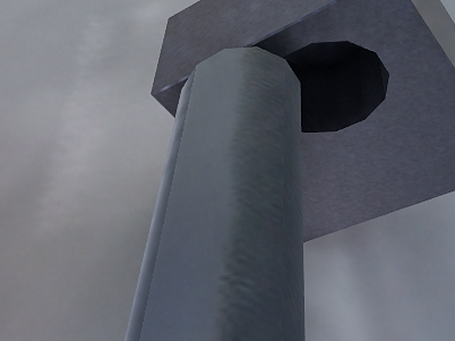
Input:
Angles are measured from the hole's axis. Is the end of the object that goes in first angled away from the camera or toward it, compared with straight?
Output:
away
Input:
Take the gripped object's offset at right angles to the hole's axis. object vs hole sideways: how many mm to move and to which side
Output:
26 mm, right
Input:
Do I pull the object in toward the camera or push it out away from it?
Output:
Push it out away from the camera, 2 mm.
